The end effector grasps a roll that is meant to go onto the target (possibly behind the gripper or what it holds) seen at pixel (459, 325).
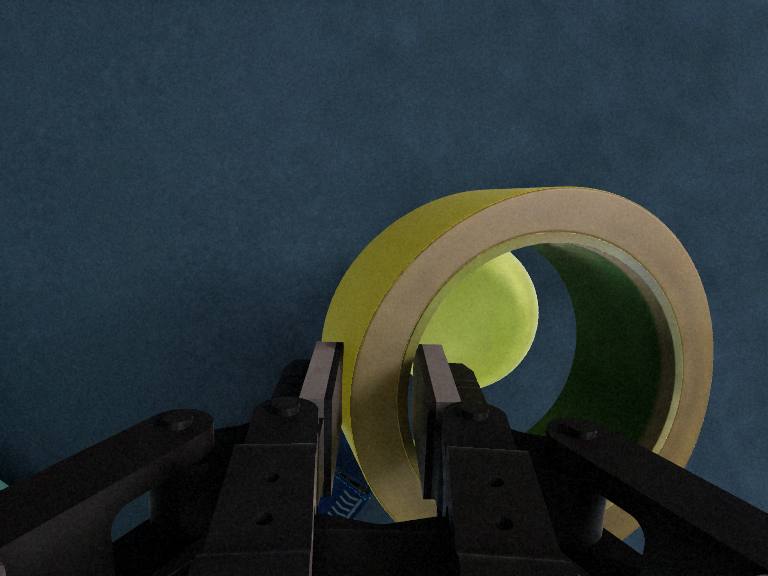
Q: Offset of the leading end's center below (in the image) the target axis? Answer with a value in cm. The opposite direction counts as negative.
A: 0.33
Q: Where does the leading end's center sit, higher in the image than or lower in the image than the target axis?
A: Lower
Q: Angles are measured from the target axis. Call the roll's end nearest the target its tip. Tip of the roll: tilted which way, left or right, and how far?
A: 20° to the left
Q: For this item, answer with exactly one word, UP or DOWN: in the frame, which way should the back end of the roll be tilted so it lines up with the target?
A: UP
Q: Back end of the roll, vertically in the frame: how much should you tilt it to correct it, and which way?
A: 2°, up
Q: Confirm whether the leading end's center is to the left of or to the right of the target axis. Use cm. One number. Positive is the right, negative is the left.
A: 0.52
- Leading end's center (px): (475, 344)
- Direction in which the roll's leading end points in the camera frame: [-0.24, -0.14, 0.96]
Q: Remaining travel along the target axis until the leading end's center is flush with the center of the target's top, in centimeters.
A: Can't tell exactly when looking along the axis: probably 1.40 to 3.70 cm. A look from the side would settle it.
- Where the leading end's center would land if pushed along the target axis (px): (473, 334)
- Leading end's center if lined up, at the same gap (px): (460, 333)
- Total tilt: 20°
